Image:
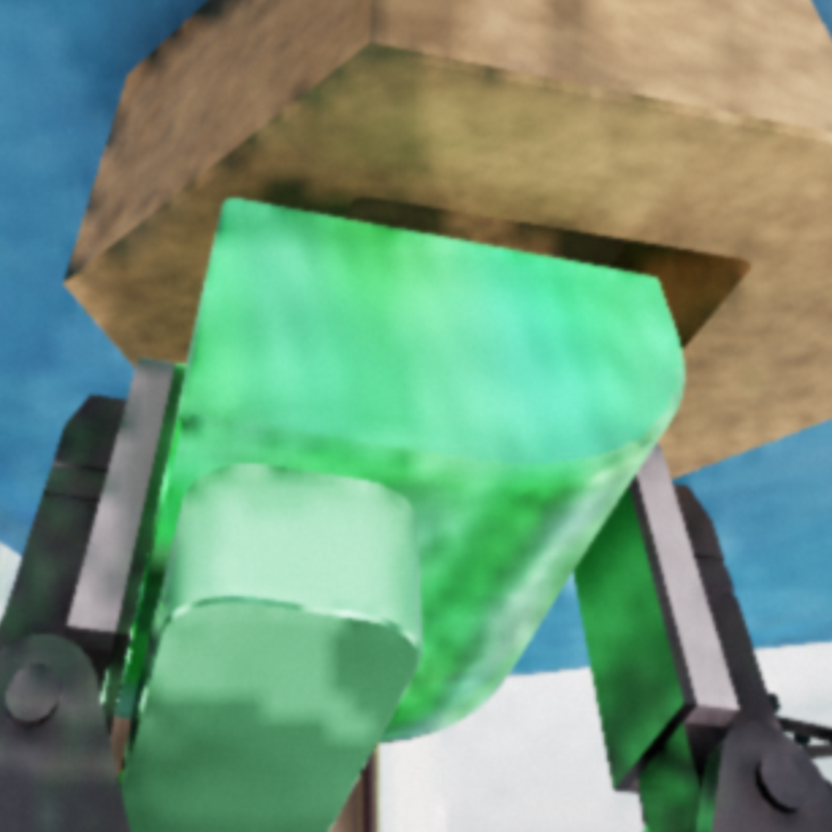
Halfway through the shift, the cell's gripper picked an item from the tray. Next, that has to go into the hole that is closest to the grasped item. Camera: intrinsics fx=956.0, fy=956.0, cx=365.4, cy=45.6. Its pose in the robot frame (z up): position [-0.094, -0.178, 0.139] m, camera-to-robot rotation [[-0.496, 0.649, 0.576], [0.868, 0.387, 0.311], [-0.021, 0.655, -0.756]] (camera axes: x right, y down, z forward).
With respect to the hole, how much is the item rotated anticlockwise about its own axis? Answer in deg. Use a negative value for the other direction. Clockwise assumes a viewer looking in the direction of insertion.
0

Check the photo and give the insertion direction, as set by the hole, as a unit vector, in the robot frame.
[0.00, 0.00, -1.00]

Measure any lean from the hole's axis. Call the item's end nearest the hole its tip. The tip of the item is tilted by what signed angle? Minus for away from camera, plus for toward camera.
-9°

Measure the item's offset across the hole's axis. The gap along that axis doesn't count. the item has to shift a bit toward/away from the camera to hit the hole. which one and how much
away, 10.7 mm

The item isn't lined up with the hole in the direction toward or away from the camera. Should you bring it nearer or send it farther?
Farther

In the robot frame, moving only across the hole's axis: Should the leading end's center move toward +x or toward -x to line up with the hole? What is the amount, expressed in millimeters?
-x, 0.3 mm

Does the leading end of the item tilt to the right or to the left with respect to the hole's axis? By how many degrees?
left, 1°
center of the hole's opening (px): [488, 351]
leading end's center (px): [387, 391]
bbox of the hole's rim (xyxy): [271, 192, 758, 466]
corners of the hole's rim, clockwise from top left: [353, 192], [758, 261], [585, 466], [271, 423]
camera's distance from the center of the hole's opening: 17.2 cm
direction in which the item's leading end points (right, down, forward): [0.01, -0.52, 0.85]
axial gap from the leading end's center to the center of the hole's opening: 12.9 mm
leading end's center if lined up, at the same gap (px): [494, 424]
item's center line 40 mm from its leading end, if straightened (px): [386, 695]
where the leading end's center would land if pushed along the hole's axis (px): [388, 318]
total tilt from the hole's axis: 9°
